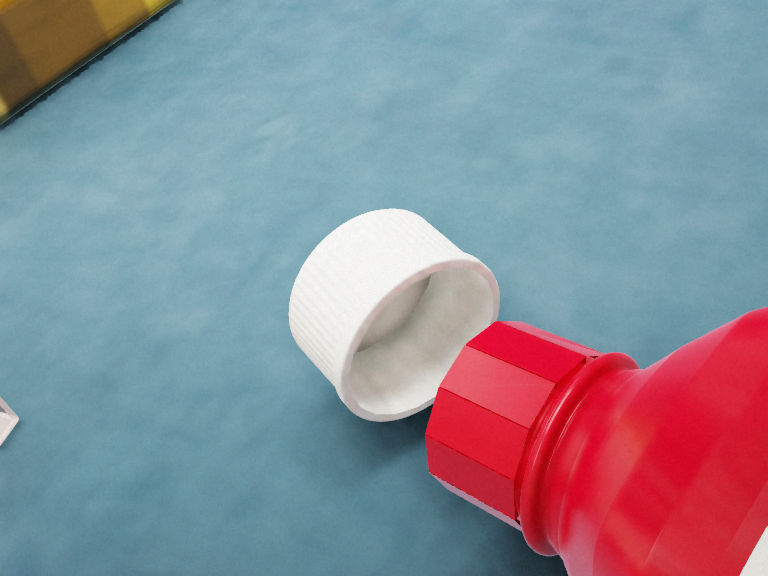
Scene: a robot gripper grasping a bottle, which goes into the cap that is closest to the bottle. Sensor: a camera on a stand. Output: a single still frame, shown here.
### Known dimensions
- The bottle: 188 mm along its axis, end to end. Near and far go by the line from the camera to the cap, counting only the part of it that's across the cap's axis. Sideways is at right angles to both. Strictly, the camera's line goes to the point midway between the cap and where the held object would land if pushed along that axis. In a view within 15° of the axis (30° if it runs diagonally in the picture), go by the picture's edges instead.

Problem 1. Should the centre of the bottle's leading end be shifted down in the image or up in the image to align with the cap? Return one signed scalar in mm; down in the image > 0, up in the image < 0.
-0.4
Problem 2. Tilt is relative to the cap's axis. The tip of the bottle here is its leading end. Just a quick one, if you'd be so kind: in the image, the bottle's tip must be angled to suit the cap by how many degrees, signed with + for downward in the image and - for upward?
-17°
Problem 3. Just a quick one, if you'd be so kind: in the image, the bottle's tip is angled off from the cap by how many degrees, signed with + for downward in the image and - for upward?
+17°
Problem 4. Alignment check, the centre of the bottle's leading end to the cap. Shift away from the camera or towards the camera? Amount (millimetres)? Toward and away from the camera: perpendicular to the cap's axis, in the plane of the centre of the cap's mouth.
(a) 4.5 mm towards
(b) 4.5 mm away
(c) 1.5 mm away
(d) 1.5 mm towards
d
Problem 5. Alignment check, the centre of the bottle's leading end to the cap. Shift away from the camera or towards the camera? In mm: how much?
Towards, 1.5 mm
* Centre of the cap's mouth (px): (424, 343)
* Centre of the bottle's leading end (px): (484, 405)
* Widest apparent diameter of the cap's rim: 179 px
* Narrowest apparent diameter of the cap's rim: 102 px
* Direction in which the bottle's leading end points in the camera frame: [-0.72, -0.29, 0.63]
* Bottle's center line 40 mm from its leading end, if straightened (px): (649, 564)
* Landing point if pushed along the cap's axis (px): (426, 348)
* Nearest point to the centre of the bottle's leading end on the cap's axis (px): (483, 400)
